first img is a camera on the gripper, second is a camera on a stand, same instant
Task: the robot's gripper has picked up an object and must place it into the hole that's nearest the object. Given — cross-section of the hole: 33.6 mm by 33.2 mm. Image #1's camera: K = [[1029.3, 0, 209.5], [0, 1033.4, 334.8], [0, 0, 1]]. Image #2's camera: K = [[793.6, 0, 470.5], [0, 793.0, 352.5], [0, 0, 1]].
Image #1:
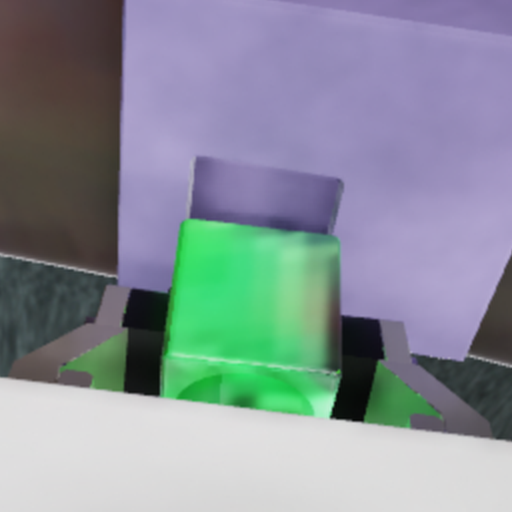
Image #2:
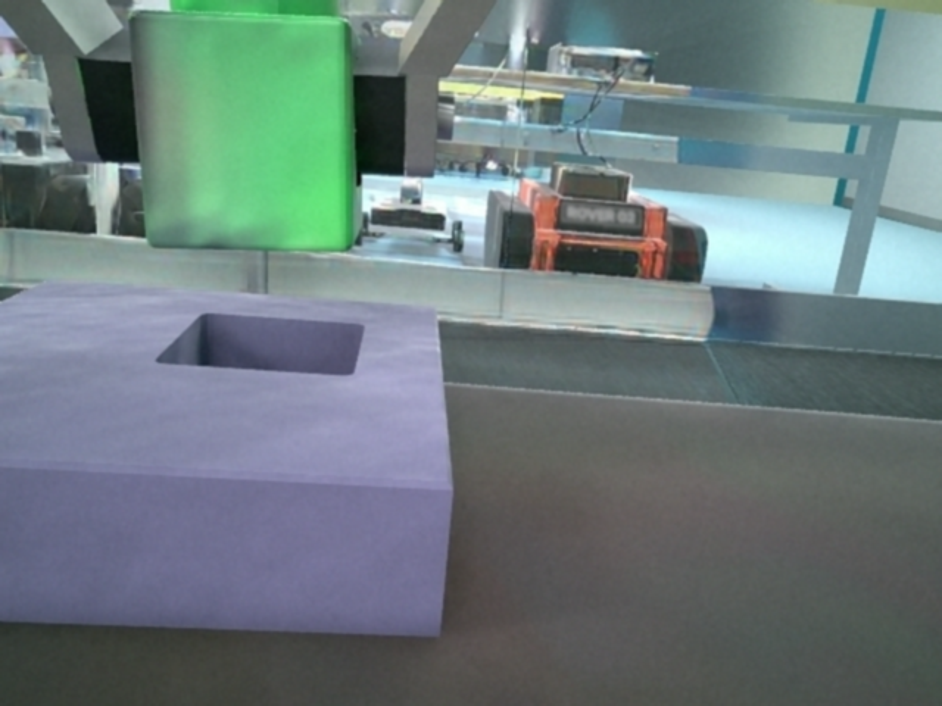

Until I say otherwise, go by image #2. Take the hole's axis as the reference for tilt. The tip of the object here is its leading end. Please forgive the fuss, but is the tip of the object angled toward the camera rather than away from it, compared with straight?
Yes
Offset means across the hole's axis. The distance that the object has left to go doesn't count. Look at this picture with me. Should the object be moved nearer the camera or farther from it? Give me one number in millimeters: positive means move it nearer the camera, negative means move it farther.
-3 mm
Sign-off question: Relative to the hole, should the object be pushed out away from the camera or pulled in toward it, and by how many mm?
Out away from the camera, 3 mm
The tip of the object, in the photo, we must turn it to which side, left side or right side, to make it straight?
left
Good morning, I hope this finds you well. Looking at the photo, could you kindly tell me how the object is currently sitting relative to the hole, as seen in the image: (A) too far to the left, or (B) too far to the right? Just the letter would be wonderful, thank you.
A
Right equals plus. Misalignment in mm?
-1 mm
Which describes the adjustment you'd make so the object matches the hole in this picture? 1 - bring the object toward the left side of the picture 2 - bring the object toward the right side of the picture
2
